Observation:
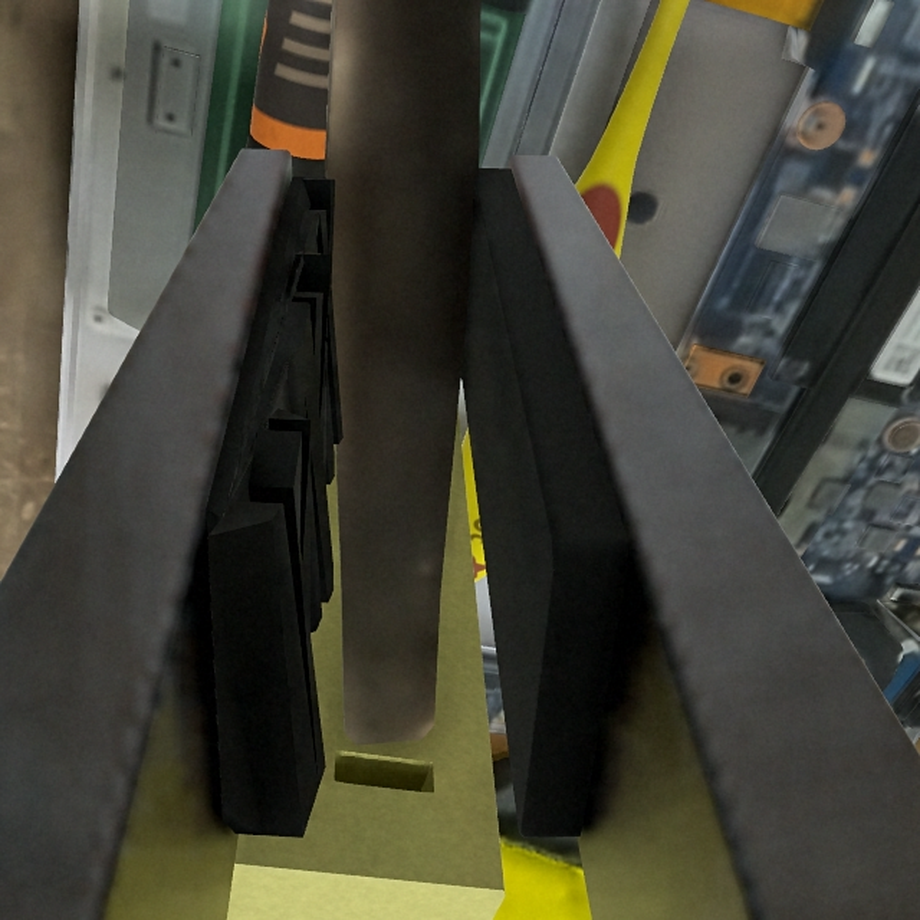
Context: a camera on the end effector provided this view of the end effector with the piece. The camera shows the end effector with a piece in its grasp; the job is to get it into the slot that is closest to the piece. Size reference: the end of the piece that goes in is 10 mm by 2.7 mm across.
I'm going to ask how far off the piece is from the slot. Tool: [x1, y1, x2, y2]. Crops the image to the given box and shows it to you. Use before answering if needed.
[220, 430, 640, 850]
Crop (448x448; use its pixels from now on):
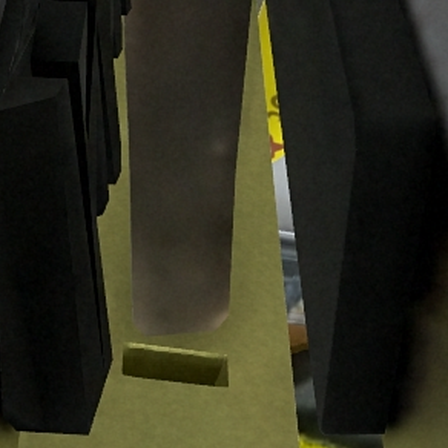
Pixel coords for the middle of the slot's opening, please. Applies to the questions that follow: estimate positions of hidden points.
(175, 365)
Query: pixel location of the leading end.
(179, 326)
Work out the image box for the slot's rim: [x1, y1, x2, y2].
[121, 341, 228, 388]
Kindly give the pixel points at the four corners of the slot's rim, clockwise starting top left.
(123, 341), (227, 354), (228, 388), (121, 375)
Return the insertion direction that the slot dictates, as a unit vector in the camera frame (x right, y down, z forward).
[-0.27, 0.78, 0.57]
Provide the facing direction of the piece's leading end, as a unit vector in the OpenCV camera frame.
[-0.06, 0.82, 0.56]
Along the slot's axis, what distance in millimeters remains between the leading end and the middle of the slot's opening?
4 mm
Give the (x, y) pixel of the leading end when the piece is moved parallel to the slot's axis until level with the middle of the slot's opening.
(170, 351)
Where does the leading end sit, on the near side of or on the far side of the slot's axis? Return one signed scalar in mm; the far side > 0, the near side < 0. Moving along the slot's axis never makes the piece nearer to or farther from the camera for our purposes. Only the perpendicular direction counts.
1
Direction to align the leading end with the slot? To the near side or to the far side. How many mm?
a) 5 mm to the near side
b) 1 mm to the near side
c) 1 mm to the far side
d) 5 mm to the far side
b
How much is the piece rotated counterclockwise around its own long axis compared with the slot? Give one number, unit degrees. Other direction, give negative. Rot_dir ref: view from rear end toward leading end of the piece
5
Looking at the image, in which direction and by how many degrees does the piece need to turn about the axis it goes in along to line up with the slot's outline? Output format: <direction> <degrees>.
clockwise 5
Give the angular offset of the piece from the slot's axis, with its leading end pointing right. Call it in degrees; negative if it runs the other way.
12
